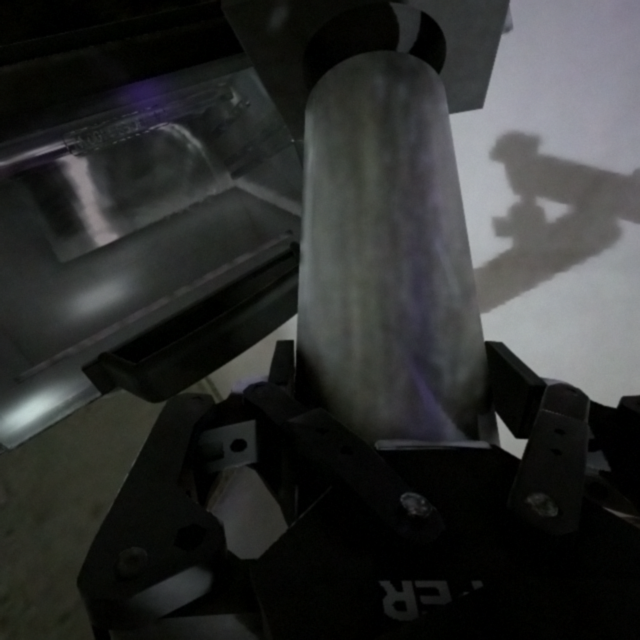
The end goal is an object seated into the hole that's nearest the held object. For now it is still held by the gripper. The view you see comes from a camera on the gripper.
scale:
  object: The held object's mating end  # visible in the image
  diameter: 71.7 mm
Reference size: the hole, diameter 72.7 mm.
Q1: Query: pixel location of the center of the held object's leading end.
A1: (374, 114)
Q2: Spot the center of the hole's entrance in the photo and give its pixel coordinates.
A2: (372, 68)
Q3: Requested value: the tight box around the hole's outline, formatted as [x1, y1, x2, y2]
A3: [301, 2, 446, 115]
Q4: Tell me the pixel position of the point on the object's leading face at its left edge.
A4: (306, 123)
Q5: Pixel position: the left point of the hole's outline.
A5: (302, 79)
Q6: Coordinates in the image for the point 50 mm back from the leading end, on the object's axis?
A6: (378, 199)
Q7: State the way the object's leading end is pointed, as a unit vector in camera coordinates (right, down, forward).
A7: [0.00, -0.96, 0.29]
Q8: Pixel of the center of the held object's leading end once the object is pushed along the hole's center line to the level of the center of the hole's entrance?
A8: (371, 73)
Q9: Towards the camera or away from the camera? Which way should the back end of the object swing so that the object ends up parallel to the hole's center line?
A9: Away
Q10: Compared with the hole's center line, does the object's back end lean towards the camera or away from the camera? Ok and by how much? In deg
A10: Towards, 9 deg
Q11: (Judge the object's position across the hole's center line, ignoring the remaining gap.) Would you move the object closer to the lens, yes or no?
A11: Yes
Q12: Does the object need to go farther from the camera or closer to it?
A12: Closer to the camera, by 2.9 mm.
